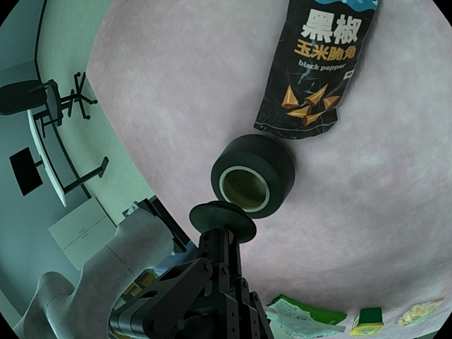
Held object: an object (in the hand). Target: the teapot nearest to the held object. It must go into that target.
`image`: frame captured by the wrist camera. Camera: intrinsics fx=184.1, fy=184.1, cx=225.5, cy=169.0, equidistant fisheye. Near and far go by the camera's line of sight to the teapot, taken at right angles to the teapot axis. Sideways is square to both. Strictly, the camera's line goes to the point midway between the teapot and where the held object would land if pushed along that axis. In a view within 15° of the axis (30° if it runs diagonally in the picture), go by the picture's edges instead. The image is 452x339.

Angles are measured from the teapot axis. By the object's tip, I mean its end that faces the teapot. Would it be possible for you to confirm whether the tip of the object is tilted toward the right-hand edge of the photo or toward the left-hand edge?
It is tilted toward the left-hand edge.
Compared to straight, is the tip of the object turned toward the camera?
Yes
